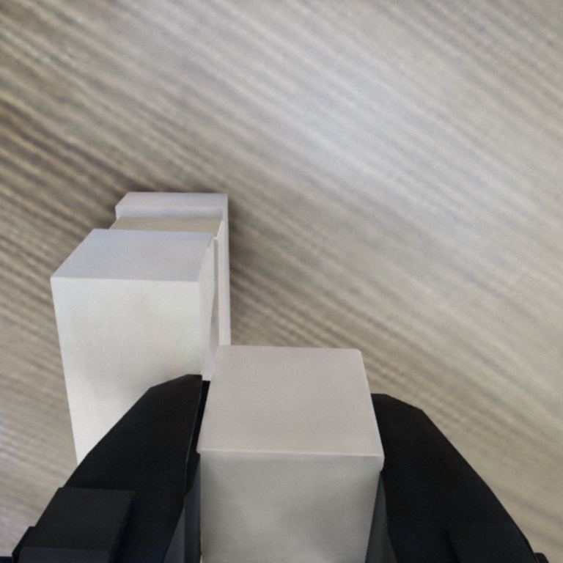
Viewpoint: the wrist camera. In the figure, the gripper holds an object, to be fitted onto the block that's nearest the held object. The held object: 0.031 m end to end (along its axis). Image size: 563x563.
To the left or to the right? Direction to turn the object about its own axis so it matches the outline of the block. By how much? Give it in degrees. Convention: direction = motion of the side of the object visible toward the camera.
0°
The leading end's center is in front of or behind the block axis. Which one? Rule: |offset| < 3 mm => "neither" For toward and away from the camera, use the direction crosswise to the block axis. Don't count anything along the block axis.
In front
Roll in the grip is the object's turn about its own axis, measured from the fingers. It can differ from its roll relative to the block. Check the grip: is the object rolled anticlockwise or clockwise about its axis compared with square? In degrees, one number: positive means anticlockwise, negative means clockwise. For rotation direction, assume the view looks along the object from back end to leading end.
+1
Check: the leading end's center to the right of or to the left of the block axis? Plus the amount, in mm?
Right, 32.0 mm
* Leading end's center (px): (286, 403)
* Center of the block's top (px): (135, 406)
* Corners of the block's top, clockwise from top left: (48, 276), (199, 281), (205, 510), (82, 507)
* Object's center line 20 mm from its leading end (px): (287, 473)
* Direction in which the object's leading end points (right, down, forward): [0.00, -0.43, 0.90]
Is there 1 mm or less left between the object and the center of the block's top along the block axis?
No
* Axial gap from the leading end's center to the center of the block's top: 4.1 mm
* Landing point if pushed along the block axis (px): (286, 391)
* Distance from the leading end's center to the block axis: 33.7 mm
